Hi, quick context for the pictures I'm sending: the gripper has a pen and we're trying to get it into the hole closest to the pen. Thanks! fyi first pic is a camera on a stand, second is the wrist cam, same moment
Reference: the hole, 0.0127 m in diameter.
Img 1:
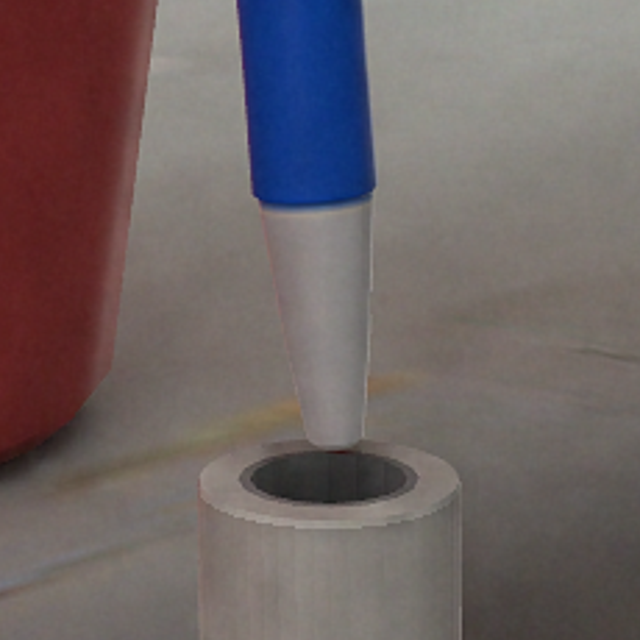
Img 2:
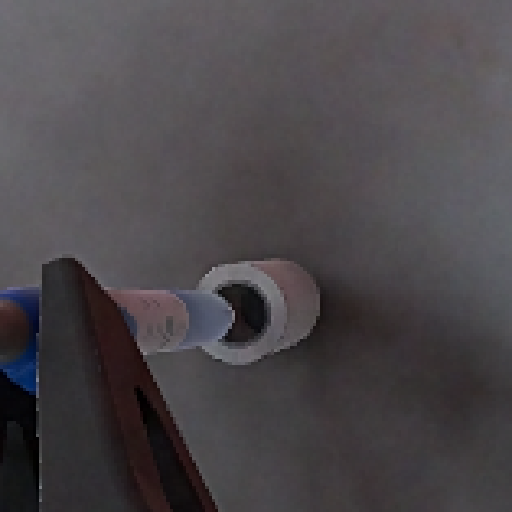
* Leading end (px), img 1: (336, 447)
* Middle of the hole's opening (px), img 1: (328, 478)
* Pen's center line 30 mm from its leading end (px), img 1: (307, 84)
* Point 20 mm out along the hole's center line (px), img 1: (326, 243)
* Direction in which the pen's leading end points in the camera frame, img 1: [0.09, 0.99, 0.11]
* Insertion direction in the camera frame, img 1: [0.02, 0.98, 0.19]
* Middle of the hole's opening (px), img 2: (237, 313)
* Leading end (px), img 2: (224, 315)
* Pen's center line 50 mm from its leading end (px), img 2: (173, 320)
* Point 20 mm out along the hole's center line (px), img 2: (212, 320)
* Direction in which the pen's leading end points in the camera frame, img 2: [0.30, 0.19, 0.94]
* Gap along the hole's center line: 3.3 mm
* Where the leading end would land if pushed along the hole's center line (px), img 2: (228, 314)
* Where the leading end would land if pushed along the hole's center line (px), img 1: (336, 485)

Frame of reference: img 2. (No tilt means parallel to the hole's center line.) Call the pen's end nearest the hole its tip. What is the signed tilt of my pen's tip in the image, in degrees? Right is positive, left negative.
-5°

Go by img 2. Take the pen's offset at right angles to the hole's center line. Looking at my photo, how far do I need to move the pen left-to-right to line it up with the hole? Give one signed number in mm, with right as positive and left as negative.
+2.0 mm

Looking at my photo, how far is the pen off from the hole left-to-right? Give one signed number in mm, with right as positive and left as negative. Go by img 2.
-2.0 mm

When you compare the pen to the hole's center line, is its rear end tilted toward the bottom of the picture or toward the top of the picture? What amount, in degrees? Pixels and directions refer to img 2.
Up, 3°

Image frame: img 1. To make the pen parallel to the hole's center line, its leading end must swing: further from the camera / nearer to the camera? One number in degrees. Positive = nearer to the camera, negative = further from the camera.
-4

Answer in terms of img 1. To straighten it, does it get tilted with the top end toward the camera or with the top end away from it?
Top toward
